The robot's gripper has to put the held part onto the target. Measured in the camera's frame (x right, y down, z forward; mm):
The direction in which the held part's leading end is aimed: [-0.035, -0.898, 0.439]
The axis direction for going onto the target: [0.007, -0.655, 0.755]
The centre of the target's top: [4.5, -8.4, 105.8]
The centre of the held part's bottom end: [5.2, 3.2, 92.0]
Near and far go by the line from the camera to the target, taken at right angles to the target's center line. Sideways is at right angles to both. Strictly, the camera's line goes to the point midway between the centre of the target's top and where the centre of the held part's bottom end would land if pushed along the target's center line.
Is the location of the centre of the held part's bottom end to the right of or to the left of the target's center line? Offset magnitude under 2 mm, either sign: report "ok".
ok
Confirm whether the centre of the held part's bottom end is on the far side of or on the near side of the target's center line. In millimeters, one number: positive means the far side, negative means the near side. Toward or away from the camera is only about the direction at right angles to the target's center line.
-0.2
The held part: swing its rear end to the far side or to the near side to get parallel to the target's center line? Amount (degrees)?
Near side, 23 deg
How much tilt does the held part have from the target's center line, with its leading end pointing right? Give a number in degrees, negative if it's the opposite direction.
-1
